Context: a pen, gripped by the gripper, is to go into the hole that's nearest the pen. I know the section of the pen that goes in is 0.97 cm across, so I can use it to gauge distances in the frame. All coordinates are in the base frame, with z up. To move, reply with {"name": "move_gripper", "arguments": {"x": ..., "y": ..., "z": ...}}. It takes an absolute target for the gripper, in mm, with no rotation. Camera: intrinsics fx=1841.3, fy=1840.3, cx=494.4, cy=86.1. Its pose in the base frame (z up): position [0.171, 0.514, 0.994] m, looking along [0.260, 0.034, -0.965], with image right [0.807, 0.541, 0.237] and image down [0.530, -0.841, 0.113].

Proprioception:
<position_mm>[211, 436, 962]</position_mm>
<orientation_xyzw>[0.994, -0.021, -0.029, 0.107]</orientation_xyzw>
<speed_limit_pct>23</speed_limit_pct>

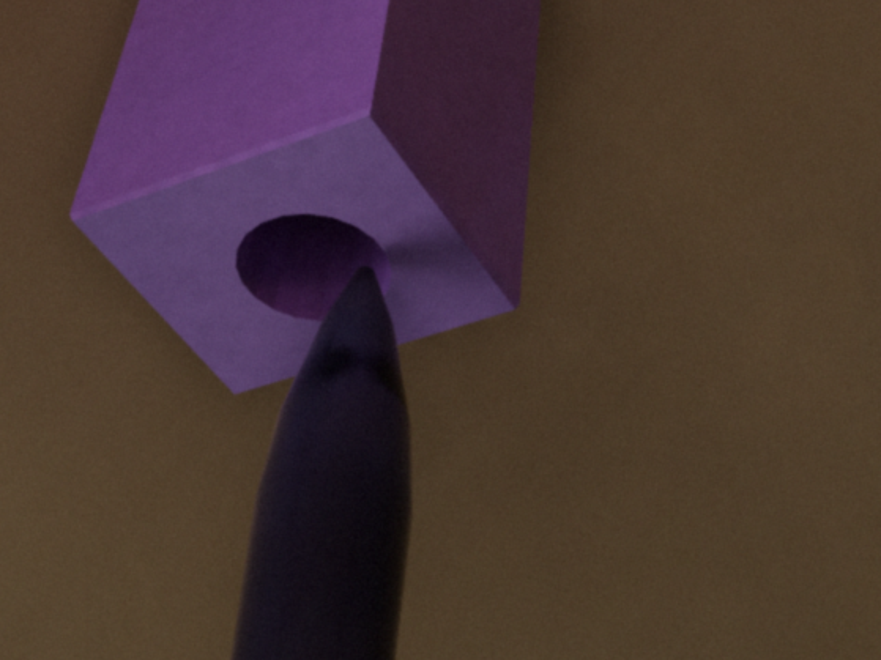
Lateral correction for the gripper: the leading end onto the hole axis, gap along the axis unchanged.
{"name": "move_gripper", "arguments": {"x": 209, "y": 433, "z": 960}}
